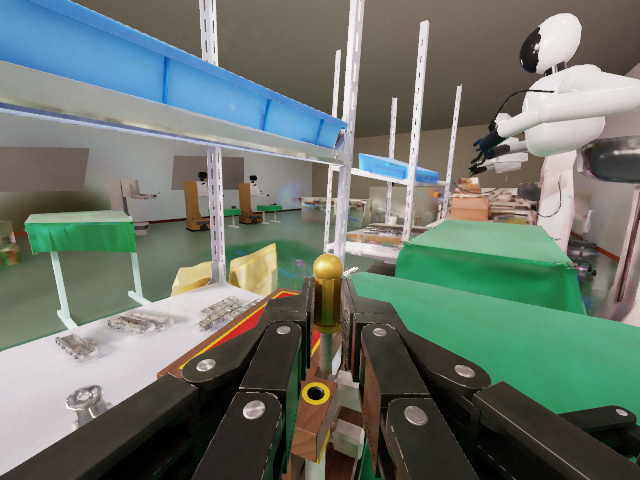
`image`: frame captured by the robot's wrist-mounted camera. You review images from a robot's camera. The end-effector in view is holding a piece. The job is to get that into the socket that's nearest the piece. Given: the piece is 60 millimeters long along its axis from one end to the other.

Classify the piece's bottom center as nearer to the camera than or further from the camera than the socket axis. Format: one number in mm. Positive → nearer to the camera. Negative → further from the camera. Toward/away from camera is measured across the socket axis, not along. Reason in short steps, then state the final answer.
Bottom at (325, 371), socket at (315, 392)
Gap along the axis ≈ 4.6 mm
Pushed straight in, it lands at (325, 379)
Its miss has a component of 14.1 px further from the camera
Scale that way ≈ 1.59 px/mm
Offset = 14.1 / 1.59 = 8.9 mm
Answer: -8.9
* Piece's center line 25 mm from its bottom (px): (326, 324)
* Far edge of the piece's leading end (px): (325, 367)
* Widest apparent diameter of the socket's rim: 15 px
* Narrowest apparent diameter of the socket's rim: 12 px
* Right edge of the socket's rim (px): (323, 393)
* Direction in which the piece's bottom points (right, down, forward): [-0.02, 0.98, 0.17]
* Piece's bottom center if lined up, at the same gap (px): (316, 384)
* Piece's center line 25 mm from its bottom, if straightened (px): (326, 325)
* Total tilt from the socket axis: 2°
